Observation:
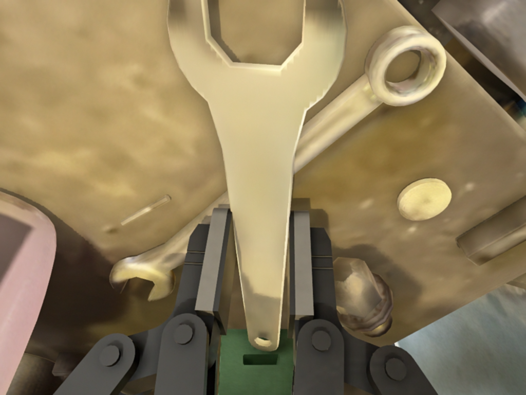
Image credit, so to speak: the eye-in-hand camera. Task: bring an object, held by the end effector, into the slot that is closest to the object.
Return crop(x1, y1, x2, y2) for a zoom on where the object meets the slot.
crop(210, 295, 310, 395)
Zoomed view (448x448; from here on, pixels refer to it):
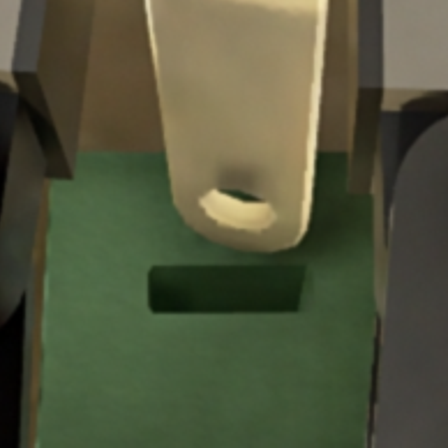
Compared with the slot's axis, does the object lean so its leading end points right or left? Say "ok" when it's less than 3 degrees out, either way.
Right
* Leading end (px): (242, 239)
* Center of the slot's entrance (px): (230, 288)
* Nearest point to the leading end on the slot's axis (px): (231, 283)
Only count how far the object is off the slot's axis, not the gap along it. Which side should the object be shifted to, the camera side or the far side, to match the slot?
The camera side, 5 mm.
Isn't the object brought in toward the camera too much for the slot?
No
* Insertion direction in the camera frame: [-0.06, 0.74, 0.67]
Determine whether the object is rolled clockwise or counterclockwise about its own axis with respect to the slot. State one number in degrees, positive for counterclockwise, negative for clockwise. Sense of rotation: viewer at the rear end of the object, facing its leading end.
-14.2
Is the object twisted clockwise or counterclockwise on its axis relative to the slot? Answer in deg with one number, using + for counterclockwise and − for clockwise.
-14.2
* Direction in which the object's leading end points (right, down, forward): [0.02, 0.75, 0.67]
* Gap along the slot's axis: 1 mm
